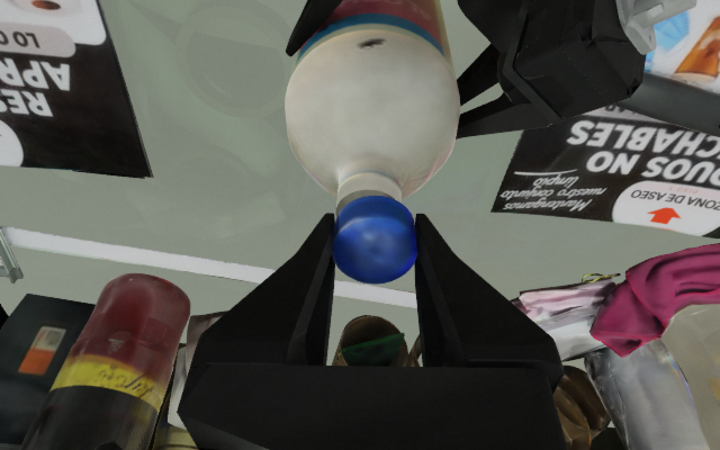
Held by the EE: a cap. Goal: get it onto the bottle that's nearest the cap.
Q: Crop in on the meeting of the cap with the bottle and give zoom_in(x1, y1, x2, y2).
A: zoom_in(320, 170, 460, 310)
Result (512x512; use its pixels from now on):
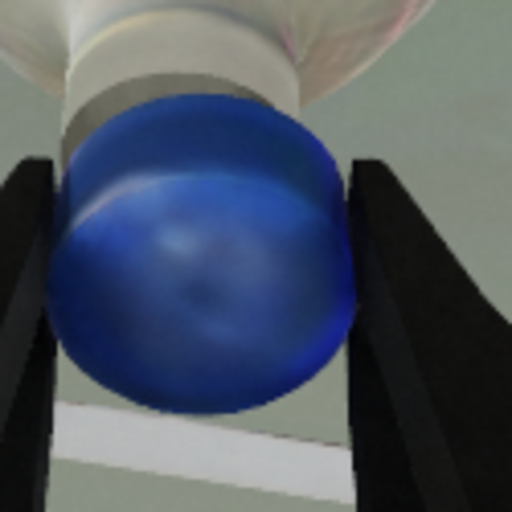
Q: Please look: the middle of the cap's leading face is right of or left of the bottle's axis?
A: right
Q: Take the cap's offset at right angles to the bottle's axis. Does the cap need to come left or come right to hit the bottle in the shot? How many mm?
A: Left, 2.2 mm
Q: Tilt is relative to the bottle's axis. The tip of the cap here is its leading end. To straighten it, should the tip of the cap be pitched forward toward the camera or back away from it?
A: The tip should be pitched forward toward the camera.
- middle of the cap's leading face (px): [201, 212]
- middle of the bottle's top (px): [179, 161]
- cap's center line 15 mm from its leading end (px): [200, 316]
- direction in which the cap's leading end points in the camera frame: [0.03, -0.62, 0.78]
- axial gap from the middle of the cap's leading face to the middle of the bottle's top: 7.1 mm
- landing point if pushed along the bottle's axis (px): [202, 161]
